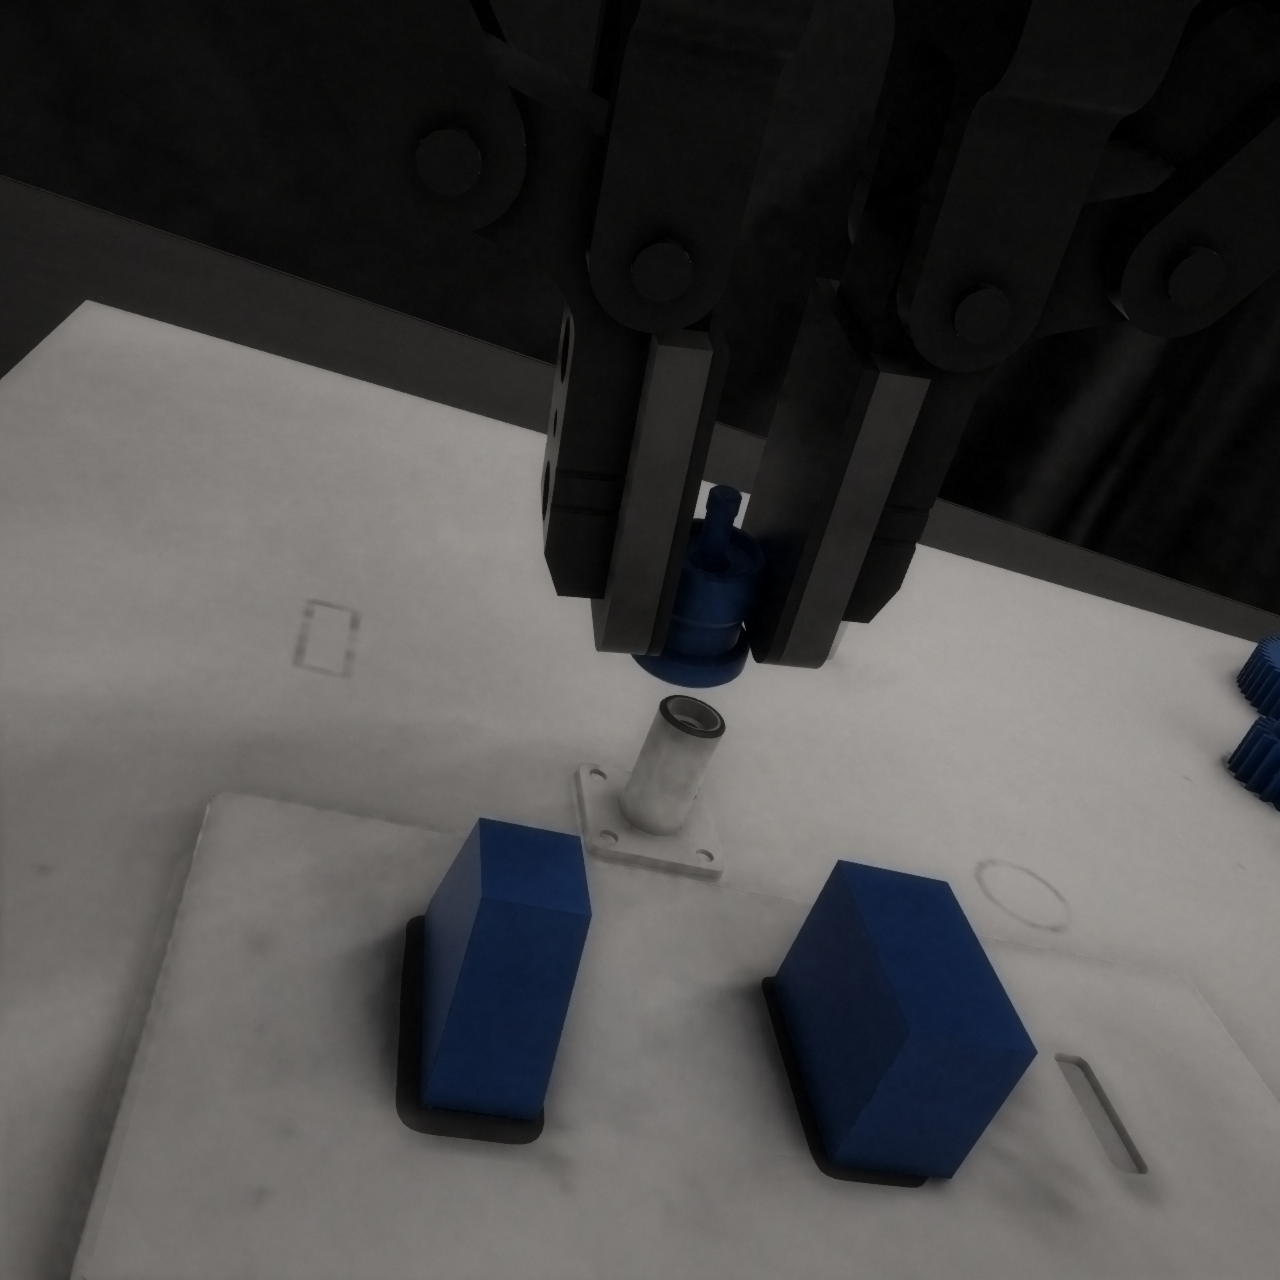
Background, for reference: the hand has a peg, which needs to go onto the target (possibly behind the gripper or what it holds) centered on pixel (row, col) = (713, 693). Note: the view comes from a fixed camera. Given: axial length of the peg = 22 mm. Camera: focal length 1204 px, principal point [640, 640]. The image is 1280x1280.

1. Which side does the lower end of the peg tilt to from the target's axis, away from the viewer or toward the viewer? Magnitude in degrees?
11° away
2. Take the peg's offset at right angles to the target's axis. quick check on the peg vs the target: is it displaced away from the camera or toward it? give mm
away from the camera, 2.1 mm
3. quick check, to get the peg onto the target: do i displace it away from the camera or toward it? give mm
toward the camera, 2.1 mm
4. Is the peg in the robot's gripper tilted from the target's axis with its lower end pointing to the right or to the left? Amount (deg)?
7° right
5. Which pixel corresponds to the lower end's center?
[685, 653]
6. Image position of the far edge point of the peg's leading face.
[698, 621]
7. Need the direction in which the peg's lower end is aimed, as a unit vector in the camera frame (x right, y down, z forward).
[-0.18, 0.80, 0.58]
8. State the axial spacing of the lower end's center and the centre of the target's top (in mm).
5.9
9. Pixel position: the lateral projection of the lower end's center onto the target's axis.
[711, 672]
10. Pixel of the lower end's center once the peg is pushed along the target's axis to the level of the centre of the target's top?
[668, 694]
